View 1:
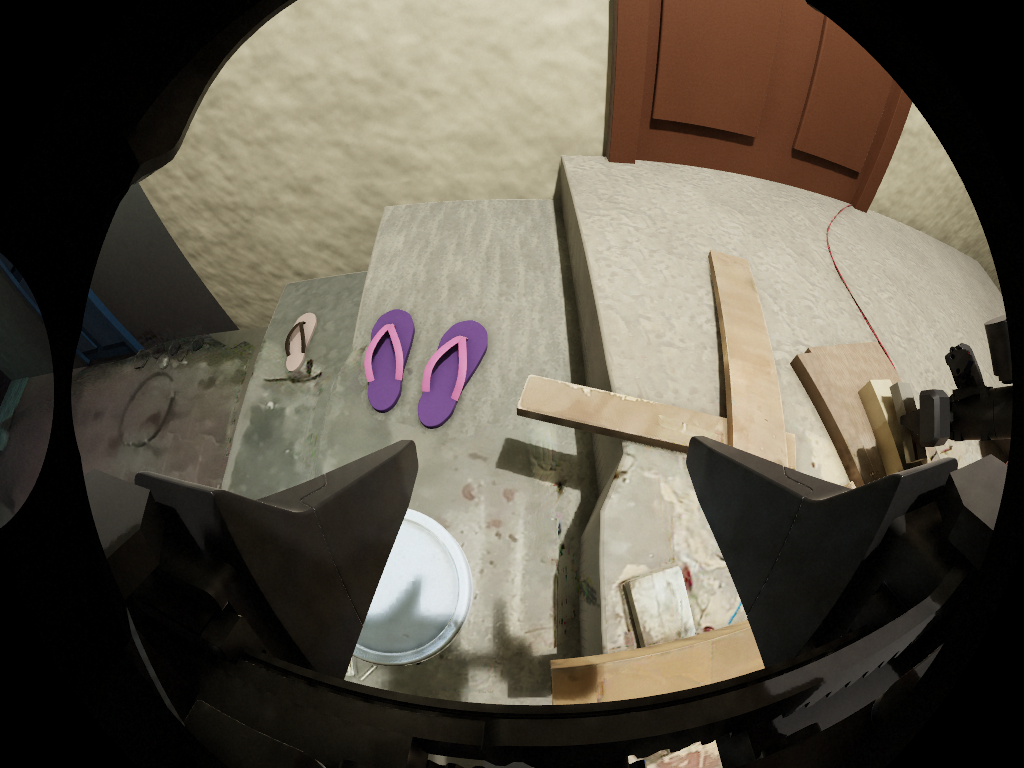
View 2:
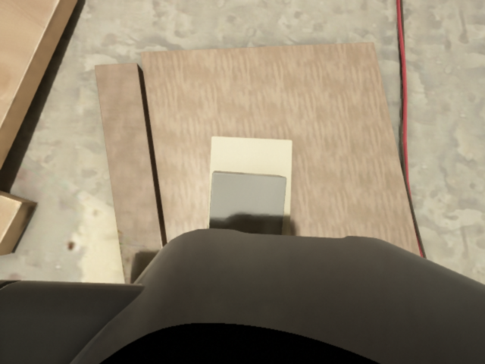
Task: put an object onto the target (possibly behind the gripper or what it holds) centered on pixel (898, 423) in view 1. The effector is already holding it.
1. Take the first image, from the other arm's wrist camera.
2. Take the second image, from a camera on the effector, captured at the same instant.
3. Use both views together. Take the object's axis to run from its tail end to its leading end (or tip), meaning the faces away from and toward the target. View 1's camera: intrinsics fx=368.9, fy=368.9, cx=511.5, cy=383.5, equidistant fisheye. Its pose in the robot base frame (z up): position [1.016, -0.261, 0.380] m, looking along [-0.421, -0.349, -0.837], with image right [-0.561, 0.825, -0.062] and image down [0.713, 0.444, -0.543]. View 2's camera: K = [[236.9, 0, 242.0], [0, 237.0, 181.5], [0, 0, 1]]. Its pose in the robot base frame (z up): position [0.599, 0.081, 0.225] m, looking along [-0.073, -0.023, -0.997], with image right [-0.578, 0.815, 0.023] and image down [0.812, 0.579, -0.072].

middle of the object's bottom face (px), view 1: (904, 424)
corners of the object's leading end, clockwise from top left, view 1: (888, 386), (901, 387), (918, 461), (906, 464)
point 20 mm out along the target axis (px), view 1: (907, 416)
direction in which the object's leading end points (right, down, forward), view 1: [-0.01, 0.40, 0.92]
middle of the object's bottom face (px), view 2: (240, 257)
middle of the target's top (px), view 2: (248, 241)
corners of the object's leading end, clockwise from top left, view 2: (213, 170), (279, 175), (265, 336), (202, 336)
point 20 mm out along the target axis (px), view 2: (249, 247)
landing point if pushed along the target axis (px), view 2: (240, 252)
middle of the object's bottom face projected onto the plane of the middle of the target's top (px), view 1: (898, 428)

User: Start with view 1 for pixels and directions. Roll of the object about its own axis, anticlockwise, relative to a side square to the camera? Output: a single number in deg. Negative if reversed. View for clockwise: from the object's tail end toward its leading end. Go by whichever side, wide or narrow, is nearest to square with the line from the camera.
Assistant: -9.4

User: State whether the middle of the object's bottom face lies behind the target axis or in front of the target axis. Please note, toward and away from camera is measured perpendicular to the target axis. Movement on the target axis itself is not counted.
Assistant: in front

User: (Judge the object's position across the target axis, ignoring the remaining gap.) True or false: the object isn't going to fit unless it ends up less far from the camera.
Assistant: False

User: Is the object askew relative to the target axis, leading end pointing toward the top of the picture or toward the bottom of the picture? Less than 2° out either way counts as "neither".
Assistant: up

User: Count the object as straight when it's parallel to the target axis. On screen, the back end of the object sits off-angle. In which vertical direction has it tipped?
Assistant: Down

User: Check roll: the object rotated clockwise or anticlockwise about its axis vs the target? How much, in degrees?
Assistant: 1.3° clockwise

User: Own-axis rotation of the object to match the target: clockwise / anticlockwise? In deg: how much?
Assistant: 1.3° anticlockwise

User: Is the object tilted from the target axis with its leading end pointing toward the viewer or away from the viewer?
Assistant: toward

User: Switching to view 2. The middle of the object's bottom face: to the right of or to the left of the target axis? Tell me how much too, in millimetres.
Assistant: 5.6 mm left
